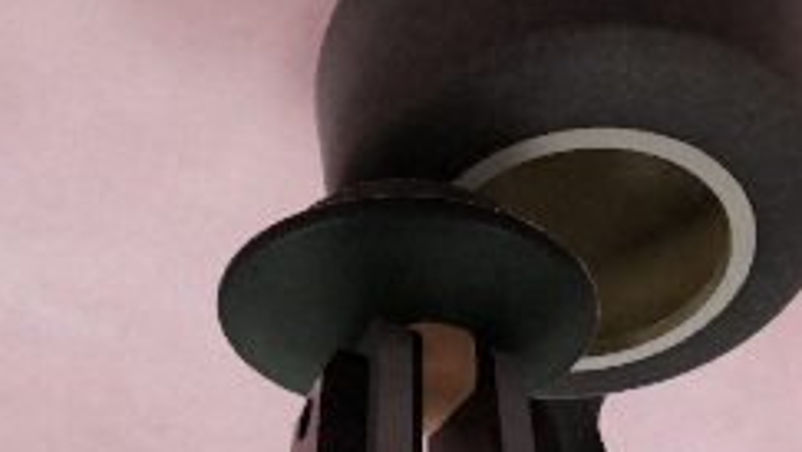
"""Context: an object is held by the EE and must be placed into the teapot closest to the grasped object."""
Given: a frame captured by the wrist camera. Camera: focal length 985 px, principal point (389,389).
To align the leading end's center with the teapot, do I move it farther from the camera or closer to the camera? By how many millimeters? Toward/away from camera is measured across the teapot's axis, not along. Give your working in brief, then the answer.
Leading end at (408,263), teapot at (579,266)
Gap along the axis ≈ 5.9 mm
Pushed straight in, it lands at (409,238)
Its miss has a component of 38.4 px closer to the camera
Scale that way ≈ 4.22 px/mm
Offset = 38.4 / 4.22 = 9.1 mm
=> farther, 9.1 mm
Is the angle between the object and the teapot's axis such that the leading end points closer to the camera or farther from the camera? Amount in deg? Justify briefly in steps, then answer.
Leading end at (408,263)
10 mm back along its center line: (407,314)
If it were straight, that would be at (407,308)
The difference has a component of 6.6 px farther from the camera
At about 4.27 px/mm, that's 6.6 / 4.27 = 1.5 mm
Its tail end leans asin(1.5 / 10) = 9° that way, so its leading end points closer to the camera
=> closer, 9°
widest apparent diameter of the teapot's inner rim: 302 px
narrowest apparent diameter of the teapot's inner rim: 207 px
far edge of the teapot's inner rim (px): (575,360)
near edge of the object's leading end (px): (393,178)
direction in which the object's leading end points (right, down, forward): [0.04, -0.88, 0.48]
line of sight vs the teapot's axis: 46°
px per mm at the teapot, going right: 5.9
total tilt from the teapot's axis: 9°
